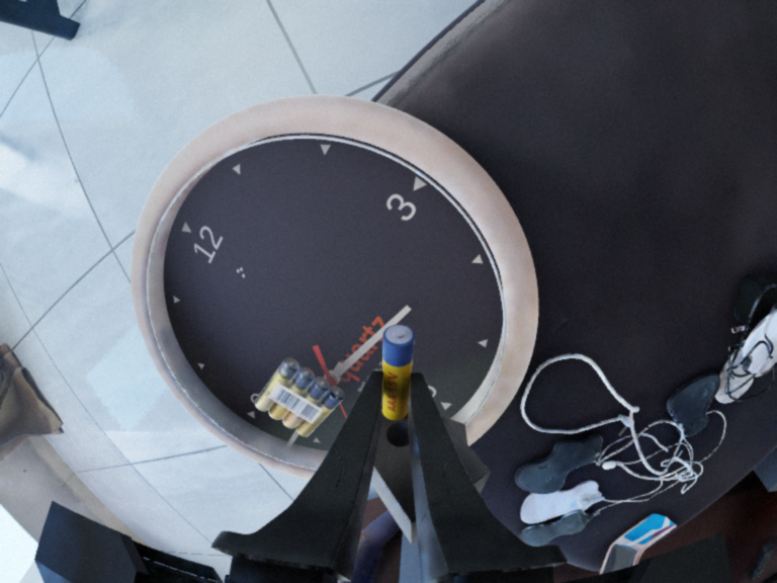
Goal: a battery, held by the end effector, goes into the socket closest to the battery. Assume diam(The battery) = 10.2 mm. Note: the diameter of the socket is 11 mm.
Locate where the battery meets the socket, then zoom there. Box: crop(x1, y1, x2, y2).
crop(350, 340, 470, 460)
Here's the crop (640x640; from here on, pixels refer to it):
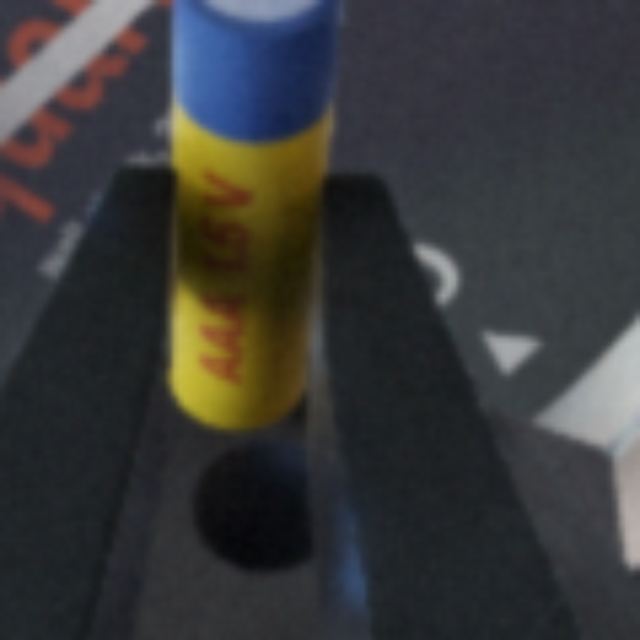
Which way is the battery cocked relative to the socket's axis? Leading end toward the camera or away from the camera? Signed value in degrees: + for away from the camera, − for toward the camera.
-4
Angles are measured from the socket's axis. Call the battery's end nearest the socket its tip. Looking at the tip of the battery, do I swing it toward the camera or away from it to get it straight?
Away
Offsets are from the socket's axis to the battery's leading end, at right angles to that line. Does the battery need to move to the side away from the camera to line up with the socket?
No
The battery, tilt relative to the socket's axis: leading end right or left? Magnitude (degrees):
4° left
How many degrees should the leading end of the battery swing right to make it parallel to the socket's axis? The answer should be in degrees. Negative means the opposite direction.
4
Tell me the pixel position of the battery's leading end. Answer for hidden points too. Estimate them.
(238, 377)
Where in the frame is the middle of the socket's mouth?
(266, 505)
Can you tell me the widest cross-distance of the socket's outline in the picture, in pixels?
150
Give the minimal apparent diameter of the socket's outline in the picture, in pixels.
131
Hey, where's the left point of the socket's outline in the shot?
(191, 511)
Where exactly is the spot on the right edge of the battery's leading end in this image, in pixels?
(306, 375)
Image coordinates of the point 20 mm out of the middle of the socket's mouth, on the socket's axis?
(258, 370)
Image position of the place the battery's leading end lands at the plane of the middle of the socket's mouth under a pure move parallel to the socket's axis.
(239, 395)
